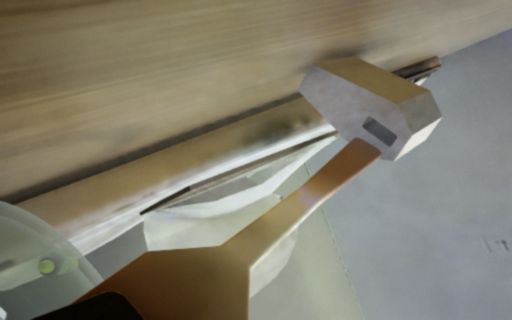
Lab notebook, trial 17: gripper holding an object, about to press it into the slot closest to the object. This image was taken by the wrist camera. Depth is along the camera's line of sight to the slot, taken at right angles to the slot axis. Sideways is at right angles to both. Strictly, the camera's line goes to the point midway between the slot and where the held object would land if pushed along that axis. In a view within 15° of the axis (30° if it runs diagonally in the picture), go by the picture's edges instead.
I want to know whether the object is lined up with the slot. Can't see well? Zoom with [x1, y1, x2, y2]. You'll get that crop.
[290, 70, 430, 210]
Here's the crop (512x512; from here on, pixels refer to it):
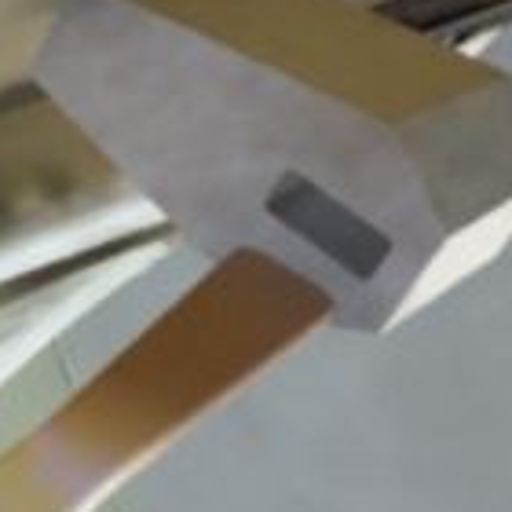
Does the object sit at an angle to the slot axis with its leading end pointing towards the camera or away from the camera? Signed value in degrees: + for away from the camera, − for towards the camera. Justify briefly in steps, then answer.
Leading end at (288, 280)
50 mm back along its center line: (117, 423)
If it were straight, that would be at (66, 403)
The difference has a component of 33.5 px towards the camera
At about 11.02 px/mm, that's 33.5 / 11.02 = 3.0 mm
Its tail end leans asin(3.0 / 50) = 3° that way, so its leading end points away from the camera
So: +3
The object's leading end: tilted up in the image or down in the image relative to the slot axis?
up
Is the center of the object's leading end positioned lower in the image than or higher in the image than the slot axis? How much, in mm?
lower, 3.2 mm
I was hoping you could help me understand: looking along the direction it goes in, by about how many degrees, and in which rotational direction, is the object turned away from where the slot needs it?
4° counterclockwise
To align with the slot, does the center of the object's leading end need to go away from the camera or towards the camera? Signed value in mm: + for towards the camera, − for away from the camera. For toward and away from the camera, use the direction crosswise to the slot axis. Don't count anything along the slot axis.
-0.9
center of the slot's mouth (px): (327, 224)
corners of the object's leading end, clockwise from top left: (248, 240), (342, 296), (327, 321), (234, 264)
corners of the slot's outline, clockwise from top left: (287, 165), (395, 243), (367, 284), (260, 206)
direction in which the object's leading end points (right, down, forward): [0.44, -0.25, 0.86]
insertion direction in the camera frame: [0.52, -0.21, 0.83]
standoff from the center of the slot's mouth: 18.4 mm
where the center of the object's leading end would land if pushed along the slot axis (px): (348, 247)
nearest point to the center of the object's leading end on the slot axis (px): (265, 256)
